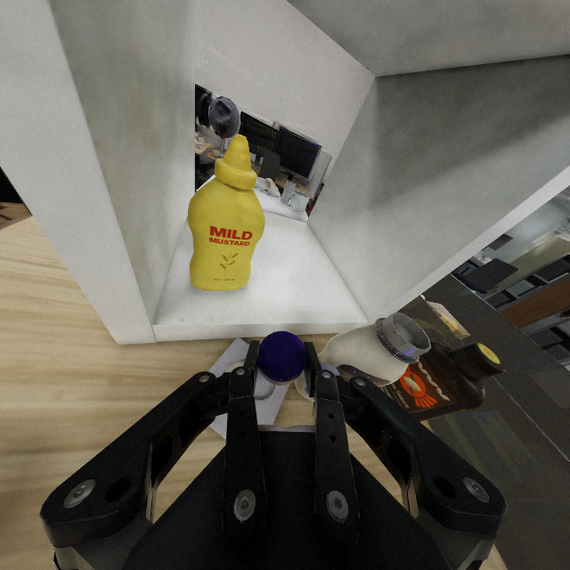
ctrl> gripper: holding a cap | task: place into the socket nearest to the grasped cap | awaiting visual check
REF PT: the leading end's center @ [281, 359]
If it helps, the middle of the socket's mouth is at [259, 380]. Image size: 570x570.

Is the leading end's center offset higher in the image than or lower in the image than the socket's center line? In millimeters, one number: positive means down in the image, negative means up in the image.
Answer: 7
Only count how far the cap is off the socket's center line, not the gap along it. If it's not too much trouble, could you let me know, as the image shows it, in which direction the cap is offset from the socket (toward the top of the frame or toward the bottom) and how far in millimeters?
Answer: Toward the bottom of the frame, 7 mm
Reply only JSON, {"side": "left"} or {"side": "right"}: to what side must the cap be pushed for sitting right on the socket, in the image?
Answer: {"side": "right"}
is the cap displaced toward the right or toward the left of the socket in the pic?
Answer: toward the left
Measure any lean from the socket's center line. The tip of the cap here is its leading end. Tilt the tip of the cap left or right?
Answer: Left
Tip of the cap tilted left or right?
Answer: Right
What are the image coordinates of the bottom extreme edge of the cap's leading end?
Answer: [280, 385]
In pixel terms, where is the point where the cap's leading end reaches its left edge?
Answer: [257, 357]
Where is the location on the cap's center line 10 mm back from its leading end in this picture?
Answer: [281, 355]
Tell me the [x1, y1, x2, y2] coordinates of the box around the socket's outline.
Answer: [243, 362, 275, 400]
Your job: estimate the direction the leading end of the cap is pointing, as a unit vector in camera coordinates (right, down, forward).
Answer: [-0.07, 0.65, 0.76]
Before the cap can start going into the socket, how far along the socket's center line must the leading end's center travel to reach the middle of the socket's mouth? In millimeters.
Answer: Hard to tell at this size: about 73 to 98 mm. A closer look would help.
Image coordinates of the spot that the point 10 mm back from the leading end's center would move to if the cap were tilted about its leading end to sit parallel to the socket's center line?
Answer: [285, 354]
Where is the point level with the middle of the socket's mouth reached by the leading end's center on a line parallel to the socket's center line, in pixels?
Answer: [257, 386]
